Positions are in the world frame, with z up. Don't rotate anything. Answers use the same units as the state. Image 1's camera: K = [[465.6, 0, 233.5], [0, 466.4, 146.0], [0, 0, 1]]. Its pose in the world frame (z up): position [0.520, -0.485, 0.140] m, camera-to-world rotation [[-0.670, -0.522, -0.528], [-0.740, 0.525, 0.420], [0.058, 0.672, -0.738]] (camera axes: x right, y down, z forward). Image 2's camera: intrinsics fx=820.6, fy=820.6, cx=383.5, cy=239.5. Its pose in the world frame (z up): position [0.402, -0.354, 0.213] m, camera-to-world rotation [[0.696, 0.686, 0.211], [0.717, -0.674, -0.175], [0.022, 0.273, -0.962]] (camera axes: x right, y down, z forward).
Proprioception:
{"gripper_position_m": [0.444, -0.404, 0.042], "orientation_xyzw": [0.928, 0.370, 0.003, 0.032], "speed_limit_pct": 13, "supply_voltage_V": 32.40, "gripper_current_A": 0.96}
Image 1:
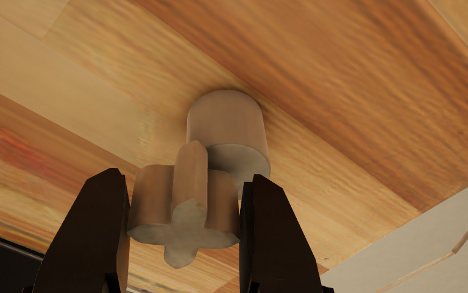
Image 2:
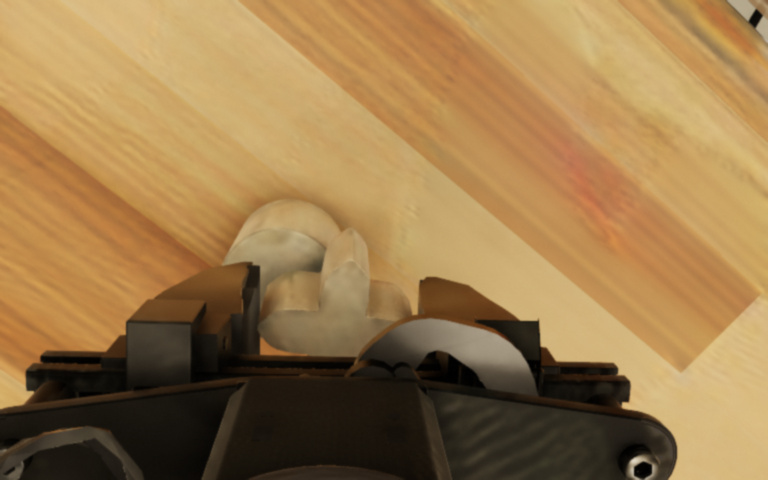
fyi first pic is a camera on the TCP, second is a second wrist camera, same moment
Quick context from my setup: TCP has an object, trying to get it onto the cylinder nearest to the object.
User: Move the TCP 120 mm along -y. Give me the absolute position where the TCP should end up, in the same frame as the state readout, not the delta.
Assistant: [0.444, -0.524, 0.042]
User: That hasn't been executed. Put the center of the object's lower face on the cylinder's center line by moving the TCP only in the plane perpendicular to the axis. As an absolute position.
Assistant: [0.433, -0.413, 0.042]
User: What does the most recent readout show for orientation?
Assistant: [0.928, 0.370, 0.003, 0.032]
